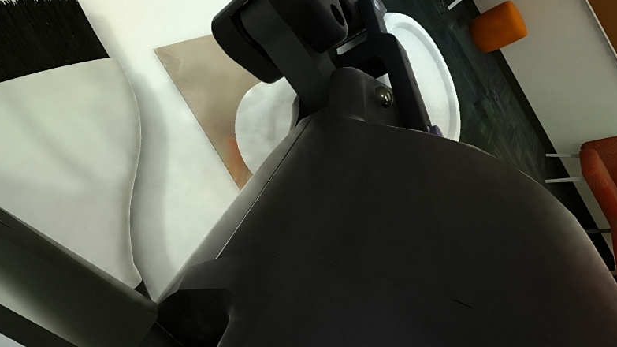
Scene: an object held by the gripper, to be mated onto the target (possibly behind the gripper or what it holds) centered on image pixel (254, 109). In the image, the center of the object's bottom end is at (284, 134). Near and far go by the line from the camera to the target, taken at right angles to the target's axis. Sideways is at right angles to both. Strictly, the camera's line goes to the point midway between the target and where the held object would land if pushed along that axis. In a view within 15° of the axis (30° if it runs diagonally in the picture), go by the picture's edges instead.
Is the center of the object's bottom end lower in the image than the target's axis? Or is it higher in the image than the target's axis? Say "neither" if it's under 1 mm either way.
lower
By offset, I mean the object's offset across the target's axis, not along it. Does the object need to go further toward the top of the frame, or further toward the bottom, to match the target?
Further toward the top
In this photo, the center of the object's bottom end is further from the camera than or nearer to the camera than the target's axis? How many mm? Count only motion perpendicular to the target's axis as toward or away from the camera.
nearer, 19.1 mm
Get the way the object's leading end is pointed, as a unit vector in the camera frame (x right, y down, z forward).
[-0.63, 0.26, 0.73]
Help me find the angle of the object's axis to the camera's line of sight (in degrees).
39 deg
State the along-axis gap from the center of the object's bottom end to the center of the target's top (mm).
43.8 mm
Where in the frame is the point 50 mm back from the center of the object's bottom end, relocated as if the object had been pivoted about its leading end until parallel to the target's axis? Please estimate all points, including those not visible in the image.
(326, 114)
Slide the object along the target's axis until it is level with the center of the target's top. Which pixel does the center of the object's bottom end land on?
(257, 147)
